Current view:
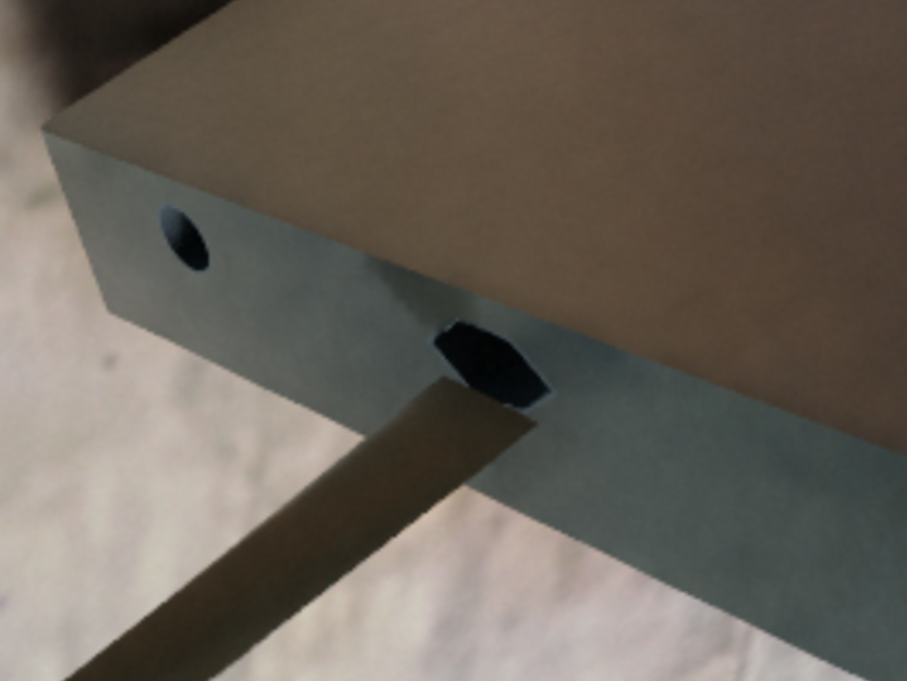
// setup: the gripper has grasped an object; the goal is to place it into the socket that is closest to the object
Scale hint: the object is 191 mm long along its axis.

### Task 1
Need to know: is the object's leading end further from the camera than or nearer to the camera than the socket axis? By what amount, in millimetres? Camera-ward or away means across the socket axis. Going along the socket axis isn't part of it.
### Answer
0 mm
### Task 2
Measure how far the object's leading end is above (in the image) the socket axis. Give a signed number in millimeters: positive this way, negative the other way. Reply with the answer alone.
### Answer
-2
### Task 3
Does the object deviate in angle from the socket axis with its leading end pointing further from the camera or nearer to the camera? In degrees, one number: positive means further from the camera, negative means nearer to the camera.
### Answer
-5
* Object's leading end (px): (489, 399)
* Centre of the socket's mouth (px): (489, 365)
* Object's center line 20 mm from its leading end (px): (331, 525)
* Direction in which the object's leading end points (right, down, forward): [0.77, -0.60, 0.22]
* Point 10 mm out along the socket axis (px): (414, 423)
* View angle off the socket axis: 59 degrees
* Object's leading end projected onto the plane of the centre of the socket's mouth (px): (506, 385)
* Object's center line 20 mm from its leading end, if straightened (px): (335, 519)
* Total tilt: 5 degrees
